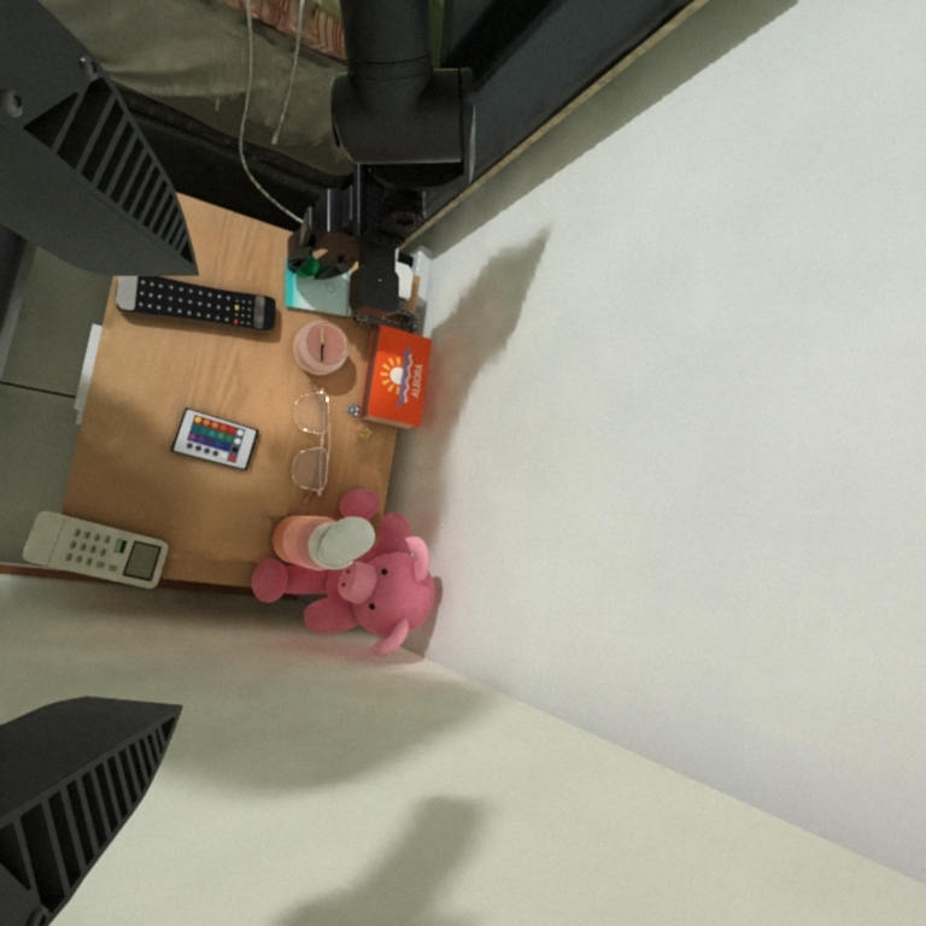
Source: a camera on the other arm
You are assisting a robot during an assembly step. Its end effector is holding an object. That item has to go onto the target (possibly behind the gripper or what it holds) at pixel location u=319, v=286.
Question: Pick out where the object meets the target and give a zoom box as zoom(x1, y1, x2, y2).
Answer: zoom(200, 150, 400, 350)
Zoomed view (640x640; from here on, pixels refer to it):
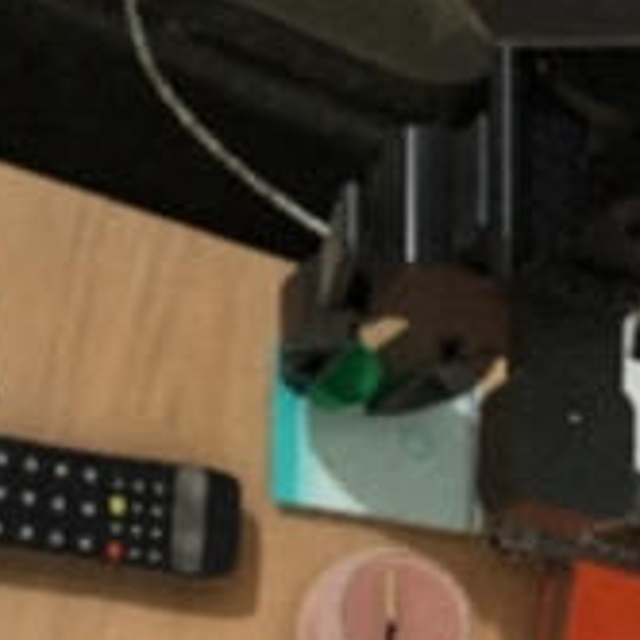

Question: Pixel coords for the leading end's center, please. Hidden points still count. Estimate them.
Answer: (330, 379)

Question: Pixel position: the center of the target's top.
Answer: (380, 436)

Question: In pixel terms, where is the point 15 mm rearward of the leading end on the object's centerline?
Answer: (346, 369)

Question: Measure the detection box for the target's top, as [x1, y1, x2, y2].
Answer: [271, 338, 484, 531]

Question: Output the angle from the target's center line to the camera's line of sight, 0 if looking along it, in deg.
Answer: 24°

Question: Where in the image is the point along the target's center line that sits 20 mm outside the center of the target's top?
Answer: (394, 423)

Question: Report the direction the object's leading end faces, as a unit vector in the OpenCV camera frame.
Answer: [-0.61, 0.05, 0.79]

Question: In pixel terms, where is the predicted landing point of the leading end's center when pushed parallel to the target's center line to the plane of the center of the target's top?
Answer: (327, 383)

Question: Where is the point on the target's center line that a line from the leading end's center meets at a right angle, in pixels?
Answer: (384, 432)

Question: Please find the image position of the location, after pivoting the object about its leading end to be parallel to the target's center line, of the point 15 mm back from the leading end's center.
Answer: (341, 368)

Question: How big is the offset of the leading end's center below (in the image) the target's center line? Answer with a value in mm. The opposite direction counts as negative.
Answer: -19.1

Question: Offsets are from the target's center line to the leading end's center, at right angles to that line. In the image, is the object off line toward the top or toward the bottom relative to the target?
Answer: Toward the top
